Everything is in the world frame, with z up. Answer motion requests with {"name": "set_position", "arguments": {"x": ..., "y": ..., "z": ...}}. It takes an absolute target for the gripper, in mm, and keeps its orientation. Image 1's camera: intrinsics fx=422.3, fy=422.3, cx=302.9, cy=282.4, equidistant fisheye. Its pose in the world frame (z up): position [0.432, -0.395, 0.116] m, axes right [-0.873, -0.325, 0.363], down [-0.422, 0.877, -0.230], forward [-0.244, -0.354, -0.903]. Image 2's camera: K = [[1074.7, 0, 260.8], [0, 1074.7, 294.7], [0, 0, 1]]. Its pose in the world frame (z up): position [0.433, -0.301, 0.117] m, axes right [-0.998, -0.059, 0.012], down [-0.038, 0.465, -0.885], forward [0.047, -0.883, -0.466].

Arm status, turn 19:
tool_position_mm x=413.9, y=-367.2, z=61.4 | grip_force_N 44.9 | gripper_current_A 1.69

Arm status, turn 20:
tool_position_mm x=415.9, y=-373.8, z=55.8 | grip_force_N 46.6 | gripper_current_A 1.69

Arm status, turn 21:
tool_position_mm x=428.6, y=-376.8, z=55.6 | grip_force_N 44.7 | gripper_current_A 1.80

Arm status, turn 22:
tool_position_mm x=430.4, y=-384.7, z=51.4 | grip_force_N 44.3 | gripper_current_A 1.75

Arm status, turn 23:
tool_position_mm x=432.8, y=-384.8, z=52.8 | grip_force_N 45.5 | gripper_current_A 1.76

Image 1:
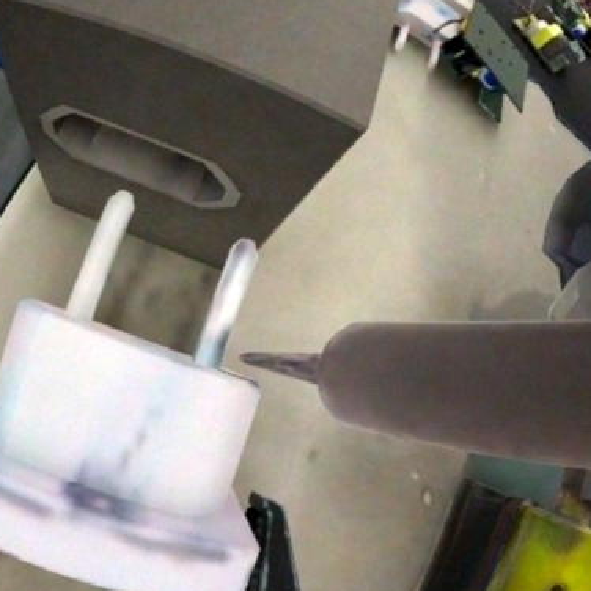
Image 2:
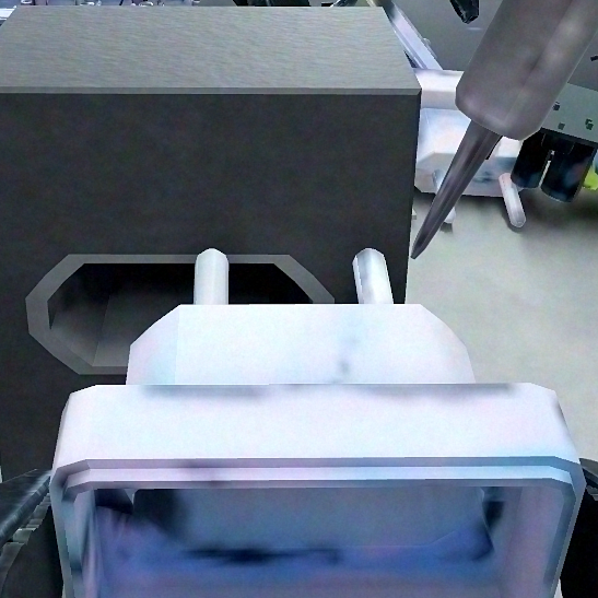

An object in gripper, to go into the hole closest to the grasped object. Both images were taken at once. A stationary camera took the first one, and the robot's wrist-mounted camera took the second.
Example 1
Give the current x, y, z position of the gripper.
x=432.8, y=-384.8, z=52.8
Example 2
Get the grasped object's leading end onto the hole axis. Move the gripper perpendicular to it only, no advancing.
{"name": "set_position", "arguments": {"x": 447.1, "y": -383.8, "z": 36.8}}
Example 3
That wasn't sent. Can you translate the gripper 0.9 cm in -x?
{"name": "set_position", "arguments": {"x": 423.8, "y": -384.8, "z": 52.8}}
